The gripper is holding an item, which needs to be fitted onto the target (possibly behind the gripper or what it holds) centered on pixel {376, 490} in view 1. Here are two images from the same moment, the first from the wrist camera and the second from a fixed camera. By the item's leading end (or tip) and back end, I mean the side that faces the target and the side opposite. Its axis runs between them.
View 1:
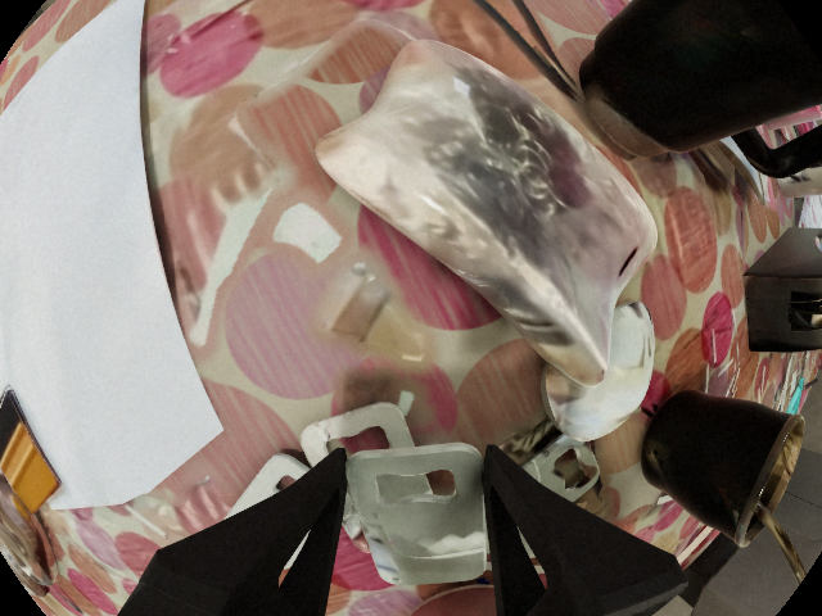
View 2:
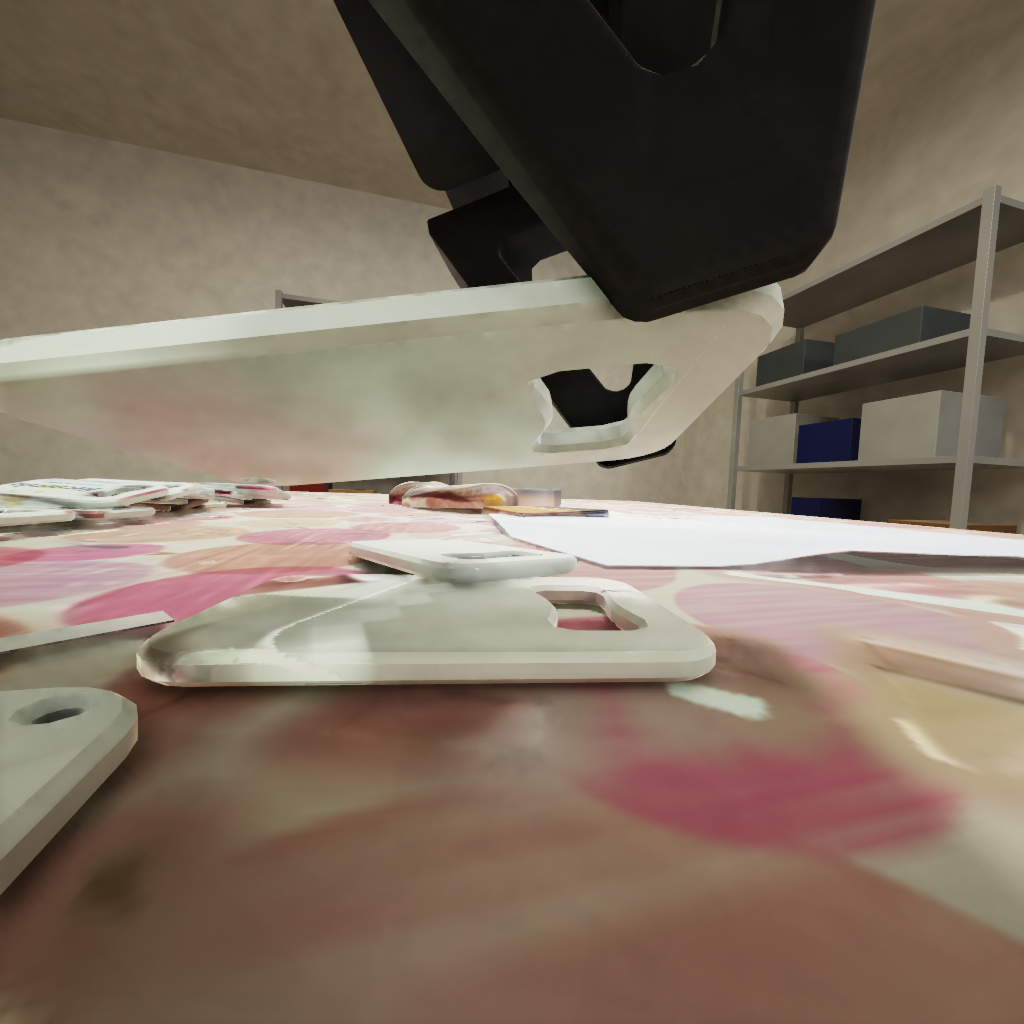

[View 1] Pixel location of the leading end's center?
(423, 525)
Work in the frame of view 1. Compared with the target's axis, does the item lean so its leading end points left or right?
Right
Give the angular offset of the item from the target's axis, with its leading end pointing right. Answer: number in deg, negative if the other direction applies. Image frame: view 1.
12
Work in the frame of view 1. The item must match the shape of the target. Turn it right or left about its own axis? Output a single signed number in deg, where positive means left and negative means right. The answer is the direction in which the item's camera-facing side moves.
10
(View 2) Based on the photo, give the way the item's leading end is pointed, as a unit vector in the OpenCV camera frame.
[0.06, 0.99, -0.15]
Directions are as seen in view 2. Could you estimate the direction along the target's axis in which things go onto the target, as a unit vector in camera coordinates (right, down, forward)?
[-0.03, 1.00, 0.06]
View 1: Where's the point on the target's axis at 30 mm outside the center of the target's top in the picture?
(381, 530)
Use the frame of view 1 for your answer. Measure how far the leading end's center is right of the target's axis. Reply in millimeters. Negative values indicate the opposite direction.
17
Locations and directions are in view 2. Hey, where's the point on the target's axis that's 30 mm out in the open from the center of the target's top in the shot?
(456, 443)
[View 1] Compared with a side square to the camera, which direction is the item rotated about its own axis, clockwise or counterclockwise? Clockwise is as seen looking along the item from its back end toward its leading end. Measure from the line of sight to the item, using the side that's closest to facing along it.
Counterclockwise
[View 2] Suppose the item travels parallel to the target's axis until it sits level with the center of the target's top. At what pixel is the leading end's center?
(411, 633)
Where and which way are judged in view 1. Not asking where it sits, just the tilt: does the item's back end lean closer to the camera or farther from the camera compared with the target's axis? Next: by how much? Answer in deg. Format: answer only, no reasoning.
7° farther
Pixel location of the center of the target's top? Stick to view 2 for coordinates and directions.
(452, 602)
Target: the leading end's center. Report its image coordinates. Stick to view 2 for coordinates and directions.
(415, 434)
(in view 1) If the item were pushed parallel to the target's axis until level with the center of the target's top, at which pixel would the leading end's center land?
(413, 488)
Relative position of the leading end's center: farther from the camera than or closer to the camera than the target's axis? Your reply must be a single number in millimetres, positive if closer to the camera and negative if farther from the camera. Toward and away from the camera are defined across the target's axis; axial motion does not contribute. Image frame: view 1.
-2
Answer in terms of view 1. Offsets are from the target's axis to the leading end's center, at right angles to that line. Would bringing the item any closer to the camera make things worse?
No
